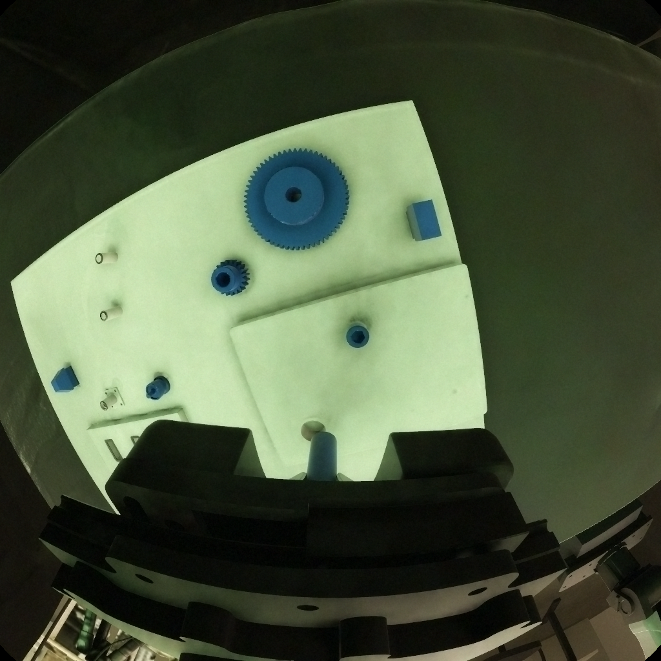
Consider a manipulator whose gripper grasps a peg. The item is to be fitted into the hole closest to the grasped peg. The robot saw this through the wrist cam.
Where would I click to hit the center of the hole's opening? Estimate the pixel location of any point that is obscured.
[313, 431]

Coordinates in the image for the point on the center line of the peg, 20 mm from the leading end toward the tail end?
[322, 461]

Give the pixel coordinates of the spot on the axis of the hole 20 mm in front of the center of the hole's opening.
[311, 448]

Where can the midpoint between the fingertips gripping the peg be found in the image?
[319, 479]

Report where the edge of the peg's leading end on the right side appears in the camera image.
[336, 443]

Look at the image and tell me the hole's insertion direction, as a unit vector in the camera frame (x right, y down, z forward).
[0.02, -0.24, 0.97]

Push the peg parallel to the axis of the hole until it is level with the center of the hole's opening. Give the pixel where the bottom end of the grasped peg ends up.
[324, 427]

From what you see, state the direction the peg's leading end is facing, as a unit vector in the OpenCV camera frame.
[0.02, -0.22, 0.97]

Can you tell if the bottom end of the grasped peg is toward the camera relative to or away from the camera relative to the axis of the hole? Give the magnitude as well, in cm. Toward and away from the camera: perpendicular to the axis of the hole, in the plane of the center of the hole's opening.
Toward, 0.39 cm

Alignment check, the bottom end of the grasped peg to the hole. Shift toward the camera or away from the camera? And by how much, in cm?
Away, 0.39 cm

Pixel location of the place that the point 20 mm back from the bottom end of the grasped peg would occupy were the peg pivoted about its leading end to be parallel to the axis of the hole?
[322, 461]

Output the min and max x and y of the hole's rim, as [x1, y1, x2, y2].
[300, 420, 326, 441]

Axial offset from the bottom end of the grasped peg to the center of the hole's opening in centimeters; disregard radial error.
1.72 cm

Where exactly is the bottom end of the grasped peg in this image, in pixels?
[323, 442]

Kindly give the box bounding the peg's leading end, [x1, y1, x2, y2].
[310, 431, 336, 452]

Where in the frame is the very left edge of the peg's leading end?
[310, 440]
